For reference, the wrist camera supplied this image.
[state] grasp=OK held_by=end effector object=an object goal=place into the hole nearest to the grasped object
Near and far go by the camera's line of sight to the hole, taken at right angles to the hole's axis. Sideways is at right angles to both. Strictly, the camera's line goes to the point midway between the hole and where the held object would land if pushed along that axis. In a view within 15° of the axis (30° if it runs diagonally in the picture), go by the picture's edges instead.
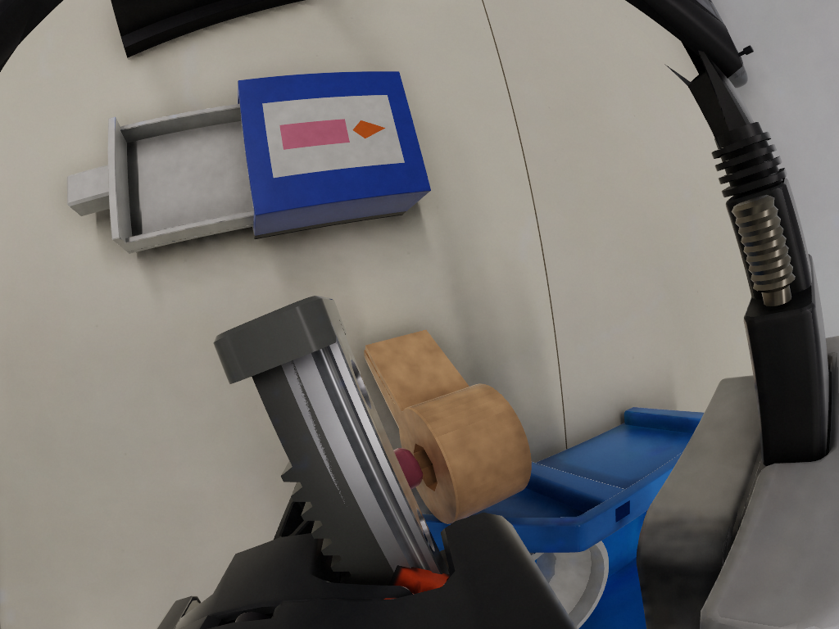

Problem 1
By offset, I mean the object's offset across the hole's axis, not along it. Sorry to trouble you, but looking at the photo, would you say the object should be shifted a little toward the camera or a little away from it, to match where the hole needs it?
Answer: toward
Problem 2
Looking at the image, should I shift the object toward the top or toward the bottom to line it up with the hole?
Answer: Shift it toward the bottom of the image.
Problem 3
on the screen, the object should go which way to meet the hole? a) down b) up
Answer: a
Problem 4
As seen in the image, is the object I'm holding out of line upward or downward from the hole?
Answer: upward
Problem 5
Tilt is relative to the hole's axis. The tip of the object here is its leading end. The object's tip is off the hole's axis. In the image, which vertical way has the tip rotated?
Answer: Up
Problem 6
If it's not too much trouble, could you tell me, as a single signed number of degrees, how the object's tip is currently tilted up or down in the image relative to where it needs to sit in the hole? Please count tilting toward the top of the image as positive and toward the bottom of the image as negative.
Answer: +9°
